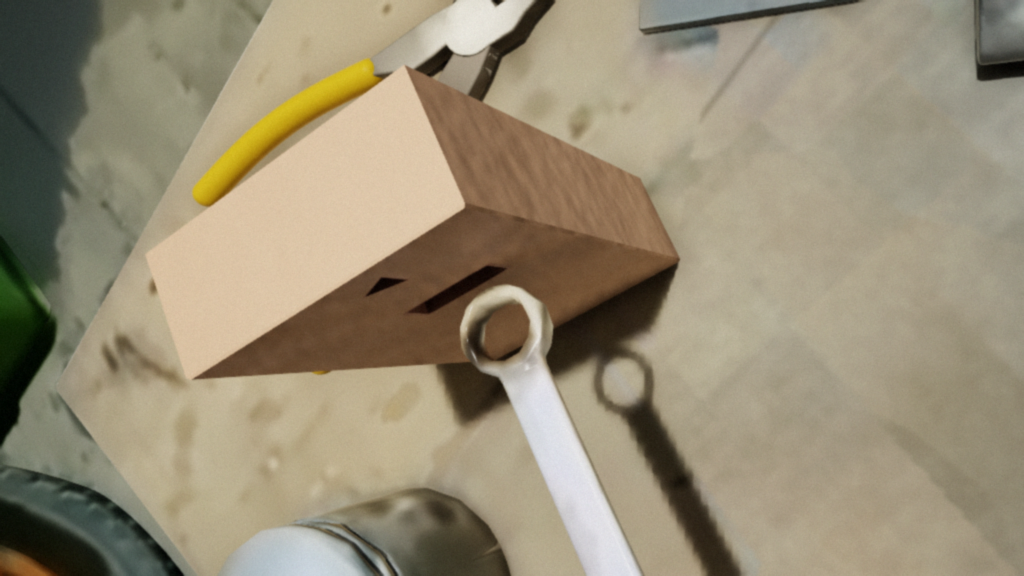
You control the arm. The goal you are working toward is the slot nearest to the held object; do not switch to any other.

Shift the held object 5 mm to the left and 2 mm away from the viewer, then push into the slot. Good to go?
No. Swing the held object's back end 9° away from the viewer, pivoting on its leading end. Turn it 7° anticlockwise, as seen from its back end. Then make that move, and slide it straight in.
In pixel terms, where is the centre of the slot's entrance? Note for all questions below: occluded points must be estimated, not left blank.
[457, 290]
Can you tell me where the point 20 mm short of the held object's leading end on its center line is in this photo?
[532, 388]
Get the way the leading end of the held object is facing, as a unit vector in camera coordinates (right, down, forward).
[-0.39, -0.84, 0.38]
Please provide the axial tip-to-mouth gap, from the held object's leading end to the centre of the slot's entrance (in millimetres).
4 mm
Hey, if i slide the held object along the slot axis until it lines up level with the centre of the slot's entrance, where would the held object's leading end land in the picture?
[482, 276]
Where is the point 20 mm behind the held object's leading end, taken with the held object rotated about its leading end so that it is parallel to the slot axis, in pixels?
[532, 391]
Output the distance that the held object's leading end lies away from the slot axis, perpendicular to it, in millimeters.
6 mm
